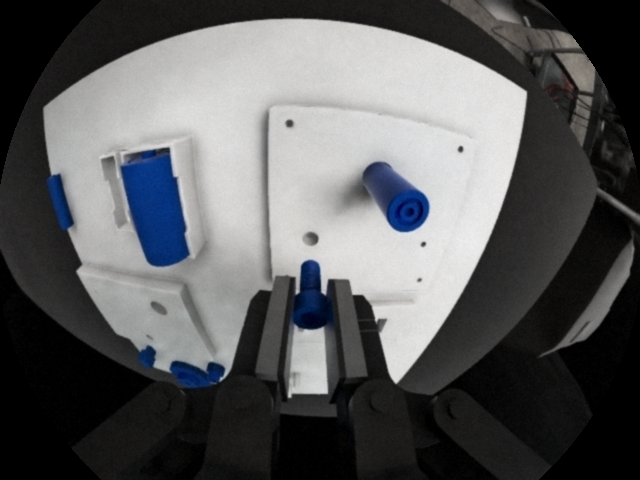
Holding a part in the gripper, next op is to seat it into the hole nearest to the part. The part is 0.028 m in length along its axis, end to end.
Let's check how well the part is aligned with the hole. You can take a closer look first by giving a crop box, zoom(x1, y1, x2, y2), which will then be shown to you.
zoom(230, 170, 380, 320)
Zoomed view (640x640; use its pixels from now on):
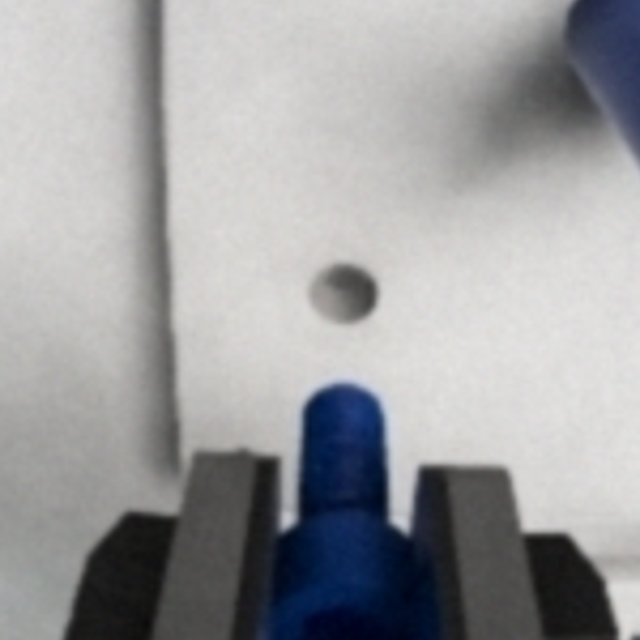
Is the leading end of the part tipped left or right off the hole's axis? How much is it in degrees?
0°
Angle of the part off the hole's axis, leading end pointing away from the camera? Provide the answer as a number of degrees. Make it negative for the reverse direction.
0
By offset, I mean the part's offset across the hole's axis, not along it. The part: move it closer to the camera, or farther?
Farther
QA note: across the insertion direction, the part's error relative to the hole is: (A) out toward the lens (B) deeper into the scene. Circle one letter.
A
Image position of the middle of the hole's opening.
x=343, y=295
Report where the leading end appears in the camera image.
x=343, y=416
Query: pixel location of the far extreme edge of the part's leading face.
x=343, y=447
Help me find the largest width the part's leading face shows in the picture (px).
83
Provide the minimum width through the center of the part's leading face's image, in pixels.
64
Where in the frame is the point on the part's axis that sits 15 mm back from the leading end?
x=343, y=521
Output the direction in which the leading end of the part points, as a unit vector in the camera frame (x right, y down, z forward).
[-0.03, -0.52, 0.85]
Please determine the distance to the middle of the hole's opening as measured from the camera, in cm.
12.5 cm
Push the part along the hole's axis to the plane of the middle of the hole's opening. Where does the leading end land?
x=345, y=262
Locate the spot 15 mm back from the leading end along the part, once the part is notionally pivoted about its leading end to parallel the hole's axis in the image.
x=342, y=521
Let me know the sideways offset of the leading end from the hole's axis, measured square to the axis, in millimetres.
5.0
